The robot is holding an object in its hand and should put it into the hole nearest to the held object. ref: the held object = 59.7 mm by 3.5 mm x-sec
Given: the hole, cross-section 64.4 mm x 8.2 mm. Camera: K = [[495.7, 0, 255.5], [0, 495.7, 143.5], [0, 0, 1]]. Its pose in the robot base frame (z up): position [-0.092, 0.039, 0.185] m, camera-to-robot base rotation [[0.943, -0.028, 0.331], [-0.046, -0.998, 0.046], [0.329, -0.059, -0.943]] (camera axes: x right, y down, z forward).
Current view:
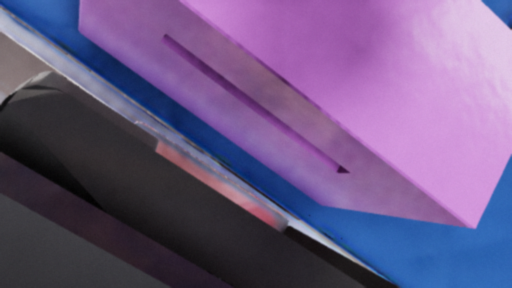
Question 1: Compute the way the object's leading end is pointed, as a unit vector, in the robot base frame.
[0.57, 0.82, 0.00]
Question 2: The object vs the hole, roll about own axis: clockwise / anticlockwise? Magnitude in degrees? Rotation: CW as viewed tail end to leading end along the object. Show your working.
Across its leading end, its midline runs from (138, 119) to (287, 218)
Matched to the hole, that would run from (137, 119) to (289, 218)
So it's rolled about 2° clockwise
Answer: 2 degrees clockwise
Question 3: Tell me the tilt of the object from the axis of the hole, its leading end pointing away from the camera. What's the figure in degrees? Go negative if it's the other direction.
-1
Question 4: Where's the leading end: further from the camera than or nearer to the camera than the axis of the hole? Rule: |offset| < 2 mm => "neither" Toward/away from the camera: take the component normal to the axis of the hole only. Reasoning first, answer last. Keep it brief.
Leading end at (217, 171), hole at (259, 109)
Gap along the axis ≈ 17.8 mm
Pushed straight in, it lands at (247, 125)
Its miss has a component of 20.0 px further from the camera
Scale that way ≈ 0.9 px/mm
Offset = 20.0 / 0.9 = 22.2 mm
Answer: further
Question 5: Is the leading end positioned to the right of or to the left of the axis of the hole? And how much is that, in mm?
0.4 mm left
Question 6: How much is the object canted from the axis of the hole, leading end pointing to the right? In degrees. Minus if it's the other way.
-1
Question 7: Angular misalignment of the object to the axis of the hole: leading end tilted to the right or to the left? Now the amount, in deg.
1 degree left
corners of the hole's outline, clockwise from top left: (165, 33), (351, 173), (336, 173), (160, 41)
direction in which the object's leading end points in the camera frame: [0.50, -0.84, 0.22]
